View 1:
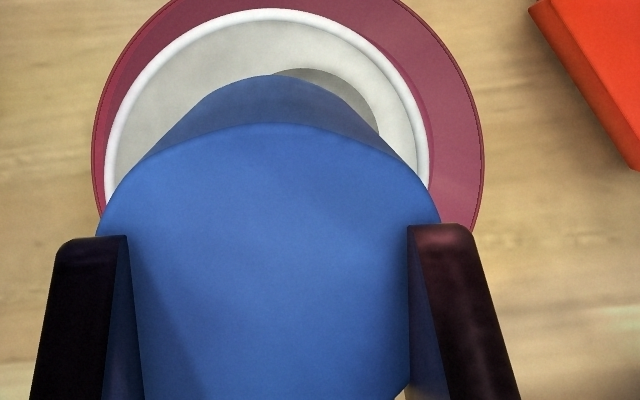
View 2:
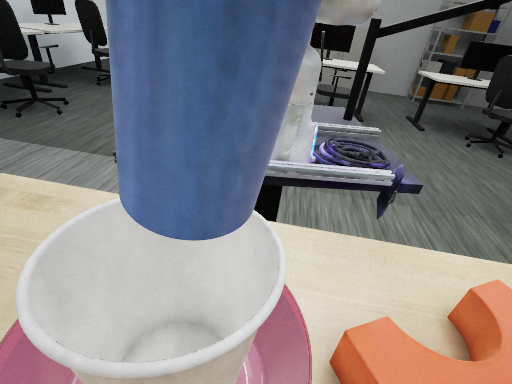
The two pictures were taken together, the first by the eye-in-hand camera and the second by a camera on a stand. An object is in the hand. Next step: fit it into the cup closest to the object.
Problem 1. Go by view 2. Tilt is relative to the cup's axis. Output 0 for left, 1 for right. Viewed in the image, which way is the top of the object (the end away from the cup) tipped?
1
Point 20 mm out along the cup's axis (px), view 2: (165, 200)
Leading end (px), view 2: (191, 191)
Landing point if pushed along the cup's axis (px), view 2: (191, 244)
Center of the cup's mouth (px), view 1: (262, 176)
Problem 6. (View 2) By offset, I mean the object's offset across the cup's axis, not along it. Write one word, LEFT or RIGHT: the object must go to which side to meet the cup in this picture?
LEFT
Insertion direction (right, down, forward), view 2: [-0.12, 0.84, 0.53]
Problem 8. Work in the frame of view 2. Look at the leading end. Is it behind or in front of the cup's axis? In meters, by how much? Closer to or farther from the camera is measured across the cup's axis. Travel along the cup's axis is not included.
Behind, 0.002 m
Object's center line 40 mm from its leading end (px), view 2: (213, 55)
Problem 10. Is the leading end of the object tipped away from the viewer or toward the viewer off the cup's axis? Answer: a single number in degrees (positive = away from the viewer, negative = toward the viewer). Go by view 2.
9
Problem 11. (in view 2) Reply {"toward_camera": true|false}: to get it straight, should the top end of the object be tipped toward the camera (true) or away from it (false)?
{"toward_camera": false}
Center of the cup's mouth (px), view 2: (168, 249)
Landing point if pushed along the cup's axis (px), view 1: (286, 155)
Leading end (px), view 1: (273, 165)
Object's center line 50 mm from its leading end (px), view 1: (280, 229)
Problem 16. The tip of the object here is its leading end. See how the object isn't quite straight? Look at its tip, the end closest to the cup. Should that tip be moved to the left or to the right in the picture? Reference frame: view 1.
Right
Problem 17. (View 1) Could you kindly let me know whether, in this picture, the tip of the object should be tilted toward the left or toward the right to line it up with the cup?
The tip should be tilted toward the right.
